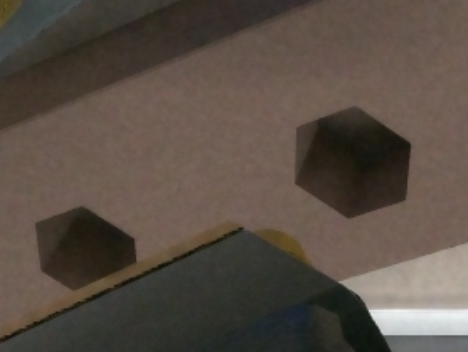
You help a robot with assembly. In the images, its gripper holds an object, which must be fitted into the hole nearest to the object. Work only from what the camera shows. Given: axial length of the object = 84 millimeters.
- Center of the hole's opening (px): (351, 164)
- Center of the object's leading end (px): (268, 261)
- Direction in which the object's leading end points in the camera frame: [0.01, -0.43, 0.90]
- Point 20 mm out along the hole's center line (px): (334, 213)
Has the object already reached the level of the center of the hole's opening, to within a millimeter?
No
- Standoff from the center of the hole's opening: 46 mm
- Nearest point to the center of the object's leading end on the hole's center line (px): (307, 289)
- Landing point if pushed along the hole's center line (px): (317, 138)
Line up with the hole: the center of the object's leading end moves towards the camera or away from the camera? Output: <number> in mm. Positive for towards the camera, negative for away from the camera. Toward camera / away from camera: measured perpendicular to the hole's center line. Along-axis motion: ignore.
-3
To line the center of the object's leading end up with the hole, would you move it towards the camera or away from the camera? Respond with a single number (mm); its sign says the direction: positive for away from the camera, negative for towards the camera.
3
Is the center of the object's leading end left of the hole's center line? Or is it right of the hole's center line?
Left
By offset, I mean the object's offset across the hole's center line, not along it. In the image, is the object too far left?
Yes
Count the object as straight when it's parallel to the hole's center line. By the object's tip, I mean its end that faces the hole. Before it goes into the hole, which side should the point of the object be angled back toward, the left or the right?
It should be angled back toward the right.
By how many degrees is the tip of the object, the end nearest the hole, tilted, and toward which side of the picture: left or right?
7.0° to the left
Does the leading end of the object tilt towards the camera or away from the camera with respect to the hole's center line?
Away
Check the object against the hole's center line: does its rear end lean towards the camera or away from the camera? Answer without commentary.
Towards
